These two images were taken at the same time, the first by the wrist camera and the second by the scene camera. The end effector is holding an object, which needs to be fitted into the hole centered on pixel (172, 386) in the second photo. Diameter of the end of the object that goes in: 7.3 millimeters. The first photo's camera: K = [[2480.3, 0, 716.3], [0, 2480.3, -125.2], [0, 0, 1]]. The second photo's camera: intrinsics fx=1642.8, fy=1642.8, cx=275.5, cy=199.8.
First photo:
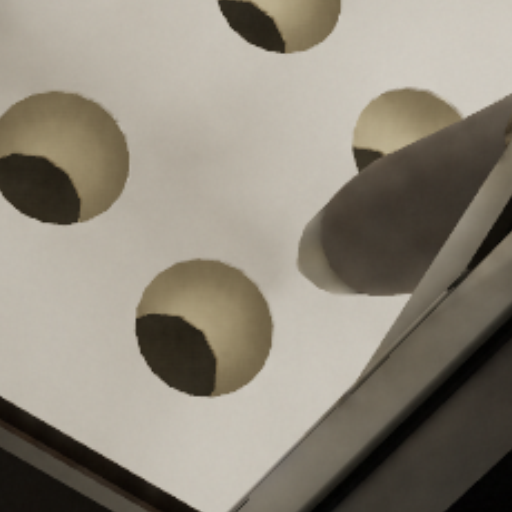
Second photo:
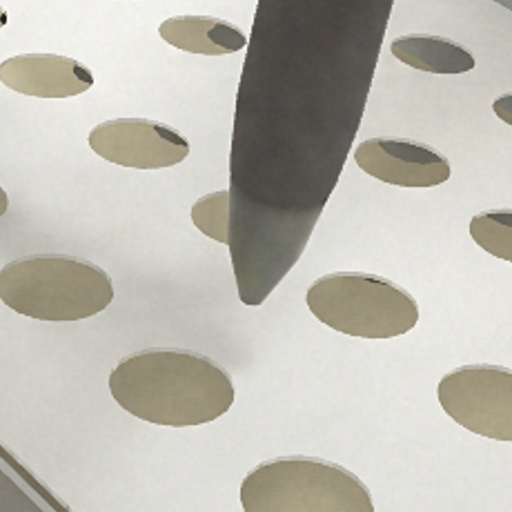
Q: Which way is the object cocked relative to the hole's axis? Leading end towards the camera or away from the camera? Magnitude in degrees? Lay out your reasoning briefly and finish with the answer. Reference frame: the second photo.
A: If it were straight, the object would be seen about 56° from end-on
It's seen about 49° from end-on
Its tail end leans 56 - 49 = 7° towards the camera, so its leading end points away from the camera
Final answer: Away, 7 degrees
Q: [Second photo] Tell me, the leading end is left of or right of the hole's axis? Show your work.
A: Leading end at (251, 297), hole at (172, 386)
Gap along the axis ≈ 8.8 mm
Pushed straight in, it lands at (239, 372)
Its miss has a component of 64.3 px right
Scale that way ≈ 10.55 px/mm
Offset = 64.3 / 10.55 = 6.1 mm
Final answer: Right
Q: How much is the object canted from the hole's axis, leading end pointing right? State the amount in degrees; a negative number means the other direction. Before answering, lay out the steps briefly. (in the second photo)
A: Leading end at (251, 297)
20 mm back along its center line: (294, 126)
If it were straight, that would be at (282, 109)
The difference has a component of 14.0 px right
At about 11.59 px/mm, that's 14.0 / 11.59 = 1.2 mm
Its tail end leans asin(1.2 / 20) = 3° that way, so its leading end points left
Final answer: -3
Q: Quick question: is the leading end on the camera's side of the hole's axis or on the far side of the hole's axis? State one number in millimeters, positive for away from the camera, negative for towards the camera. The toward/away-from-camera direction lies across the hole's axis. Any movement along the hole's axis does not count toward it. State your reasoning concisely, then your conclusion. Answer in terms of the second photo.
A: The second photo: leading end at (251, 297), hole at (172, 386)
The first photo: leading end at (310, 263), hole at (205, 326)
Let g be the gap along the axis, d the offset away from the second photo's camera, and s the offset to the right in the second photo
s ≈ 6.1 mm
In the second photo it looks 9.1 mm out along the axis: 0.79 g + 0.61 d - 0.02 s = 9.1
In the first photo it looks 2.1 mm across the axis (down is positive): -0.66 d + 0.75 s = 2.1
Solving: g = 8.8 mm, d = 3.7 mm
Final answer: 3.7
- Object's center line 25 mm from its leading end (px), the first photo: (430, 213)
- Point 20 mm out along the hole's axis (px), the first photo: (276, 260)
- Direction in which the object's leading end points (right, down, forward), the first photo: [-0.49, 0.28, 0.83]
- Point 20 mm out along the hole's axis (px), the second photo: (196, 205)
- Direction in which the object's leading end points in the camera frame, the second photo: [-0.19, 0.77, 0.61]
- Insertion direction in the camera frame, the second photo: [-0.14, 0.85, 0.51]
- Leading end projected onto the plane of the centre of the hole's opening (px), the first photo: (278, 292)
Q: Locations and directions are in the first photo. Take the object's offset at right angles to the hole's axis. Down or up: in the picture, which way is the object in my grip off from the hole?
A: up
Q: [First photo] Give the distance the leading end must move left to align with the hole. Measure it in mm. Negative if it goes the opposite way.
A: 6.0
